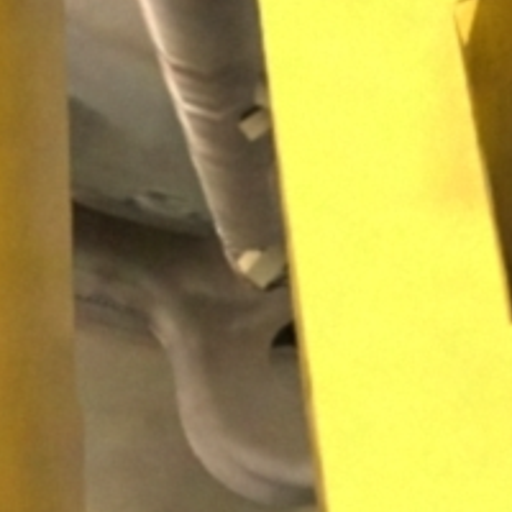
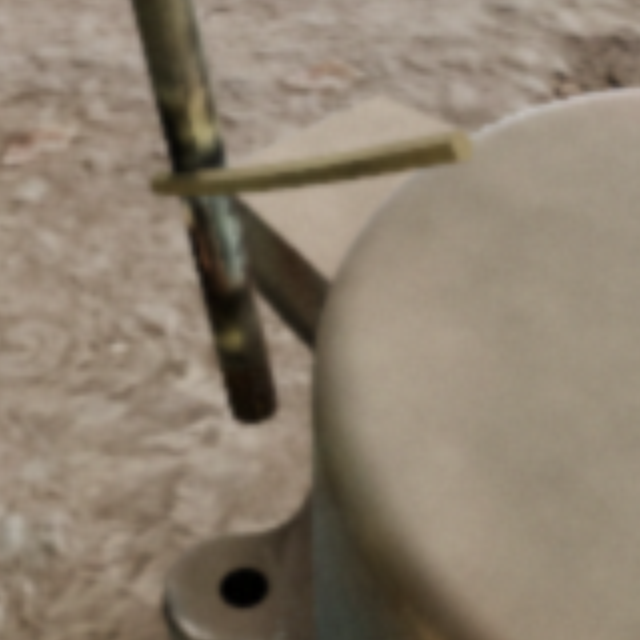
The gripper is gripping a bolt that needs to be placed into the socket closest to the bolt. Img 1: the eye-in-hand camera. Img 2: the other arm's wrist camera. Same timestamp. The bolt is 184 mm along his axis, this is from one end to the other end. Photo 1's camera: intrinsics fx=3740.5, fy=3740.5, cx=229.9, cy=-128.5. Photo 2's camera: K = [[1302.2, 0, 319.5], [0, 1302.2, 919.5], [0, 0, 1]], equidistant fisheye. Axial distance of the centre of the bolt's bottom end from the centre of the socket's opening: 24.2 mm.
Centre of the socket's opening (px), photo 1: (307, 356)
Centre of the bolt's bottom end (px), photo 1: (266, 254)
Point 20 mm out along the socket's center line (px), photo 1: (351, 300)
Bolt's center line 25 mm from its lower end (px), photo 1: (257, 216)
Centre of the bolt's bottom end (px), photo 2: (255, 412)
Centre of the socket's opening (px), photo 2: (243, 588)
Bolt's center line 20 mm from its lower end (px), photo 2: (220, 254)
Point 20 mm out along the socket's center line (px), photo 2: (230, 483)
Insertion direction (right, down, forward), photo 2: [0.02, 0.34, 0.94]
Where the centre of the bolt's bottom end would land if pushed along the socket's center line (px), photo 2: (268, 544)
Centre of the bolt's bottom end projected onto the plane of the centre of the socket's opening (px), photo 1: (220, 326)

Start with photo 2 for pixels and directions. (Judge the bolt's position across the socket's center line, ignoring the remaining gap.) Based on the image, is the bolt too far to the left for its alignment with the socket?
No

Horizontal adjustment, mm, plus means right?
-3.5 mm

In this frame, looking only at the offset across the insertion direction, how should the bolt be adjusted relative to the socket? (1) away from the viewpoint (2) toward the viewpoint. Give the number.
2

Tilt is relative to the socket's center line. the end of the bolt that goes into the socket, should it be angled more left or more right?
left

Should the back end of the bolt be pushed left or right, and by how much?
Right, 5°

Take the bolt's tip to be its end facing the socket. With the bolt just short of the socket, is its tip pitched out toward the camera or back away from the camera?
Out toward the camera
